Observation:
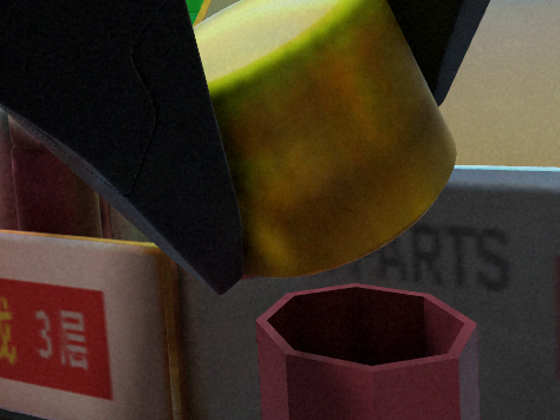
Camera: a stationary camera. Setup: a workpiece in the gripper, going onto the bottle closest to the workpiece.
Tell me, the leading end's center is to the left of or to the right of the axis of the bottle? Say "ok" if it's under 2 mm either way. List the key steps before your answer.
Leading end at (330, 201), bottle at (362, 321)
Gap along the axis ≈ 17.7 mm
Pushed straight on, it lands at (337, 329)
Its miss has a component of 26.1 px to the left
Scale that way ≈ 7.71 px/mm
Offset = 26.1 / 7.71 = 3.4 mm
Final answer: Left
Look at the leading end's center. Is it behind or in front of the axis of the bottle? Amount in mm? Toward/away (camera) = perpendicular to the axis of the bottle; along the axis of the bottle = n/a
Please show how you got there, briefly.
Leading end at (330, 201), bottle at (362, 321)
Gap along the axis ≈ 17.7 mm
Pushed straight on, it lands at (337, 329)
Its miss has a component of 8.9 px toward the viewer
Scale that way ≈ 3.08 px/mm
Offset = 8.9 / 3.08 = 2.9 mm
Final answer: In front, 2.9 mm
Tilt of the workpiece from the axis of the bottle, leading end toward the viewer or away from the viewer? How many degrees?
Away, 16 degrees
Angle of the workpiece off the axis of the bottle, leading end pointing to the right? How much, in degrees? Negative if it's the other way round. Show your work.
Leading end at (330, 201)
20 mm back along its center line: (262, 74)
If it were straight, that would be at (322, 50)
The difference has a component of 59.7 px to the left
At about 8.06 px/mm, that's 59.7 / 8.06 = 7.4 mm
Its tail end leans asin(7.4 / 20) = 22° that way, so its leading end points to the right
Final answer: +22
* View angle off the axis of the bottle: 67 degrees
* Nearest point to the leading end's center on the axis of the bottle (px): (356, 195)
